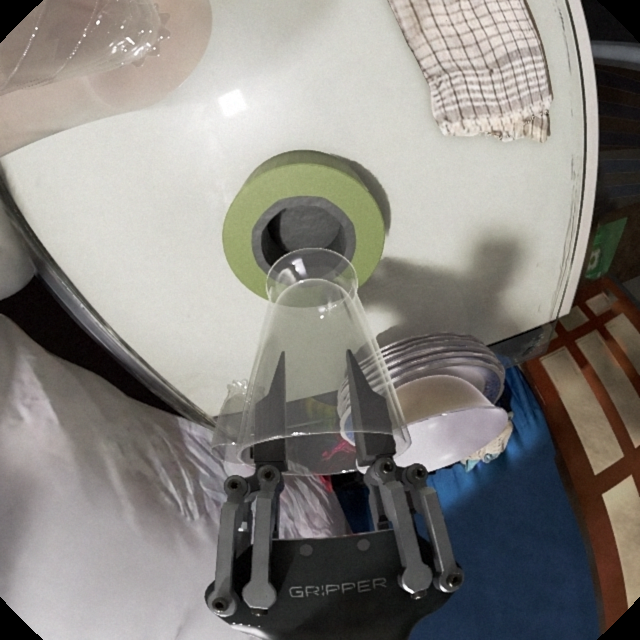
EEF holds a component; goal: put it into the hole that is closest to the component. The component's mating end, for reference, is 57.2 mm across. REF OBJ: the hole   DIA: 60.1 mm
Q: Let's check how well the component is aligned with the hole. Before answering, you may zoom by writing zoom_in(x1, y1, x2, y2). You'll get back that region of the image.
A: zoom_in(130, 160, 480, 510)
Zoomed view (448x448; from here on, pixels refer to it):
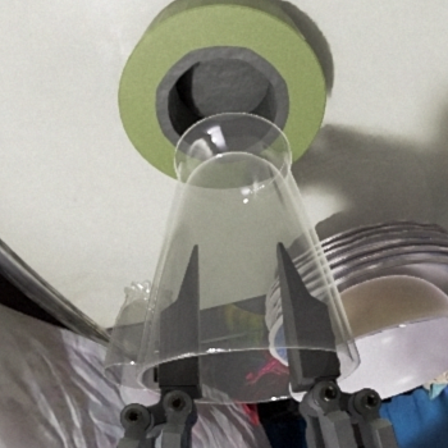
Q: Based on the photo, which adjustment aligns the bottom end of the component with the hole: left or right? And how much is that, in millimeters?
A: Left, 4.4 mm
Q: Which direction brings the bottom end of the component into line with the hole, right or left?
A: Left
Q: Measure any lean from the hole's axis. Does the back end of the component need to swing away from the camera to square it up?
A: No
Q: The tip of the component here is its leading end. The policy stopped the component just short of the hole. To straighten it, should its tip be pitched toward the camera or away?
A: Its tip should be pitched away from the camera.
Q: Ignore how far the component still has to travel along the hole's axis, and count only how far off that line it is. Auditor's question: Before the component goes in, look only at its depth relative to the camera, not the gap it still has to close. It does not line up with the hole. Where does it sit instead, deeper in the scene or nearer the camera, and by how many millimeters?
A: Deeper in the scene, 10.8 mm
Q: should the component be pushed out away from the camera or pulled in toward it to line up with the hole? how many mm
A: pulled in toward the camera, 10.8 mm
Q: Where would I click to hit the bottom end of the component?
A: [232, 157]
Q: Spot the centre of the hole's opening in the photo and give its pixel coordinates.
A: [222, 108]
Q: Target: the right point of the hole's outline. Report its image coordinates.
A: [277, 107]
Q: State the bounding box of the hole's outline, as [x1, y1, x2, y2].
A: [167, 58, 276, 153]
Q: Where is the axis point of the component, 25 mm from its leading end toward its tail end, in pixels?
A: [235, 194]
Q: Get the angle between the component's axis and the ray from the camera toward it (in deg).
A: 42°
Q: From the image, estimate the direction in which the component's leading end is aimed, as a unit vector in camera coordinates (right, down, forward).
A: [-0.07, -0.76, 0.65]
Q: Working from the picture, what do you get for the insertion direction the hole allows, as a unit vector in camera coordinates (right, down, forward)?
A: [-0.06, -0.68, 0.73]
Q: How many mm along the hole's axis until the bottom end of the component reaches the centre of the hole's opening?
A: 30.9 mm
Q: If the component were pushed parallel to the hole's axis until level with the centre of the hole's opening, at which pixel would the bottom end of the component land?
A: [230, 125]
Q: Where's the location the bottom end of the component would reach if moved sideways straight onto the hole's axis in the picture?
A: [222, 139]
